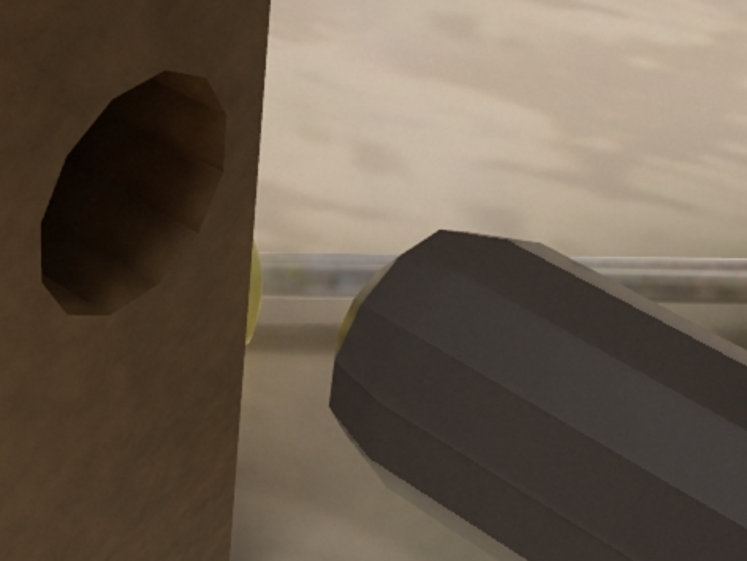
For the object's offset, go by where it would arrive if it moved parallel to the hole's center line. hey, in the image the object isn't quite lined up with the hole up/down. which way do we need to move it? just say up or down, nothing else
down
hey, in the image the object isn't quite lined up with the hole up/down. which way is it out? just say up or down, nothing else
up
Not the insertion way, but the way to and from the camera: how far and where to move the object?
3.3 mm closer to the camera
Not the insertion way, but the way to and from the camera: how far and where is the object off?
3.3 mm too far from the camera
